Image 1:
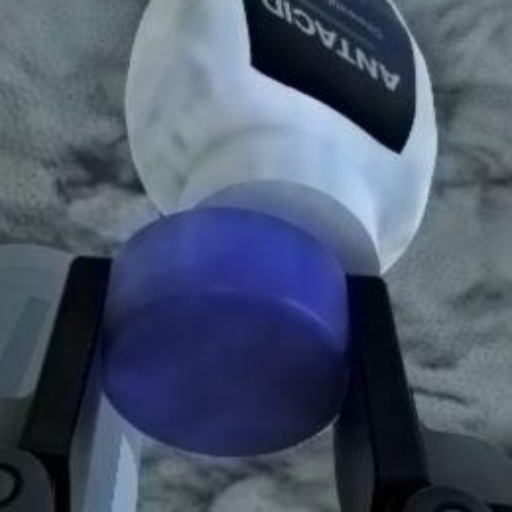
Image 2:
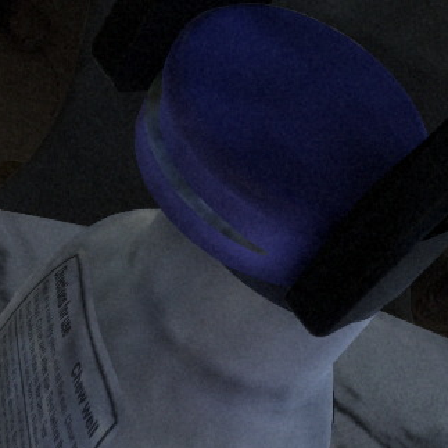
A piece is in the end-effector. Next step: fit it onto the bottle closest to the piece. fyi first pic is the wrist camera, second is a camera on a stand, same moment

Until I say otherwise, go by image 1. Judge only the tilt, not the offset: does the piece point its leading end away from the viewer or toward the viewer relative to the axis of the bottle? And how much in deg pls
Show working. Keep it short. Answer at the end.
If it were straight, the piece would be seen about 40° from end-on
It's seen about 50° from end-on
Its back end leans 50 - 40 = 10° away from the viewer, so its leading end points toward the viewer
Answer: 10 degrees toward
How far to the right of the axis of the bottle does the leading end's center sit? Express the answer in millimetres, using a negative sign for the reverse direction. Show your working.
Leading end at [227, 296], bottle at [273, 273]
Gap along the axis ≈ 4.5 mm
Pushed straight on, it lands at [229, 277]
Its miss has a component of 43.6 px to the left
Scale that way ≈ 6.04 px/mm
Offset = 43.6 / 6.04 = 7.2 mm
Answer: -7.2
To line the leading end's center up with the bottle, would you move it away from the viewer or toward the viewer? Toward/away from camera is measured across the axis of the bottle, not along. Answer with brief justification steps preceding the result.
Image 1: leading end at [227, 296], bottle at [273, 273]
Image 2: leading end at [267, 174], bottle at [291, 229]
Let g be the gap along the axis, d the offset away from image 1's camera, and s the offset to the right in image 1
s ≈ -7.2 mm
In image 1 it looks 4.0 mm out along the axis: 0.62 g + 0.78 d + 0.03 s = 4.0
In image 2 it looks 4.2 mm out along the axis: 0.84 g - 0.5 d - 0.18 s = 4.2
Solving: g = 4.5 mm, d = 1.8 mm
Answer: Toward
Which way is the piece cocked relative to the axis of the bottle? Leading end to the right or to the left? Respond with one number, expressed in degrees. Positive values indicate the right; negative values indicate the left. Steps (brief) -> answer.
Leading end at [227, 296]
10 mm back along its center line: [224, 350]
If it were straight, that would be at [222, 342]
The difference has a component of 3.4 px to the right
At about 6.61 px/mm, that's 3.4 / 6.61 = 0.5 mm
Its back end leans asin(0.5 / 10) = 3° that way, so its leading end points to the left
Answer: -3
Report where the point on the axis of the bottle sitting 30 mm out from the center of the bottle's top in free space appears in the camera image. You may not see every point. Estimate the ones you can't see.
[267, 423]
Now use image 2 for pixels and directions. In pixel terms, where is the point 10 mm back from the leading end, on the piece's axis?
[298, 128]
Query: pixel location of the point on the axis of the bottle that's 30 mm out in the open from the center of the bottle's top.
[408, 73]
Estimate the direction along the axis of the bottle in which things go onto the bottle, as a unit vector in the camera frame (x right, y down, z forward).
[-0.57, 0.63, 0.53]
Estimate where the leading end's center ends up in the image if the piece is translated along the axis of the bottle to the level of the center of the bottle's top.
[252, 196]
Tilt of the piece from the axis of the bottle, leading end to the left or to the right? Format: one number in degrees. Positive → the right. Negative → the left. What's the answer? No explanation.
1
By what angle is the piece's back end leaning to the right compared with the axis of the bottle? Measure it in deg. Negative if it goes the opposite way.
-1
